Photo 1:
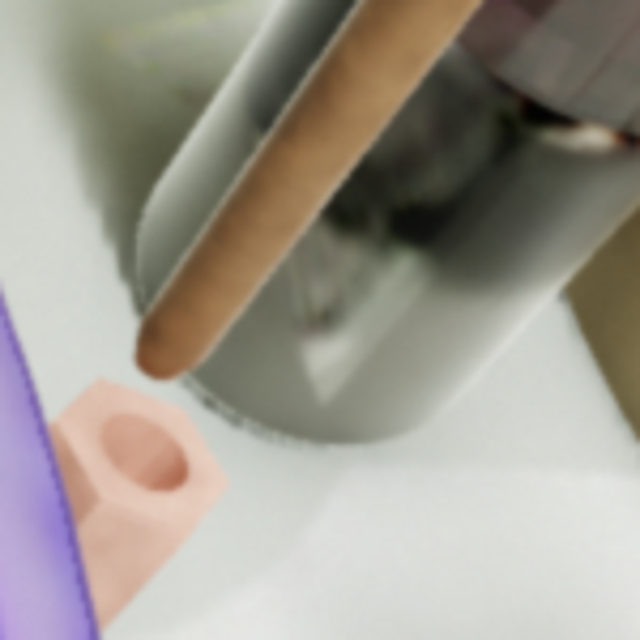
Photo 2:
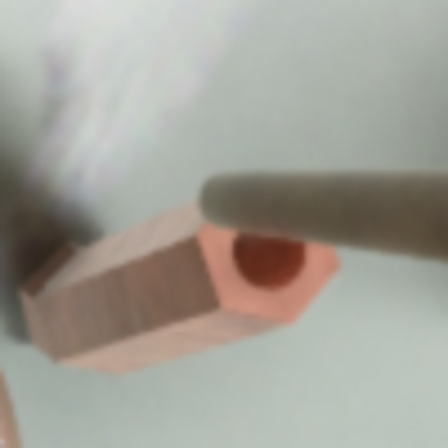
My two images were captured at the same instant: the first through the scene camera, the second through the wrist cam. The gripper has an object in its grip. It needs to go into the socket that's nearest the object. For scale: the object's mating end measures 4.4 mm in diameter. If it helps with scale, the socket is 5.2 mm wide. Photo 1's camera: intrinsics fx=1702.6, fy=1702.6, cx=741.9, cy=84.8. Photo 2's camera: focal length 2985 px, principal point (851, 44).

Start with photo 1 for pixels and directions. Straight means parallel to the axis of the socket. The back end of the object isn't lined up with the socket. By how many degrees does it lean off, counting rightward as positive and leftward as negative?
-4°
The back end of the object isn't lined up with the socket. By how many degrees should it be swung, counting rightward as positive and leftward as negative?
+4°
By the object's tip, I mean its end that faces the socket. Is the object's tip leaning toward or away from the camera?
It's leaning away from the camera.
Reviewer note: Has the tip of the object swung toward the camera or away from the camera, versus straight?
The tip has swung 8° away from the camera.
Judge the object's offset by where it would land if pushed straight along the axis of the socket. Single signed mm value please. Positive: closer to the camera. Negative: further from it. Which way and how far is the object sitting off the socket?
-4.4
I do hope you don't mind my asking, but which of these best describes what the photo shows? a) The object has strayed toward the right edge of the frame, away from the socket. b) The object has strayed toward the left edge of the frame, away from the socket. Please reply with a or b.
b
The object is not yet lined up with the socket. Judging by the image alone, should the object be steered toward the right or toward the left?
Toward the right
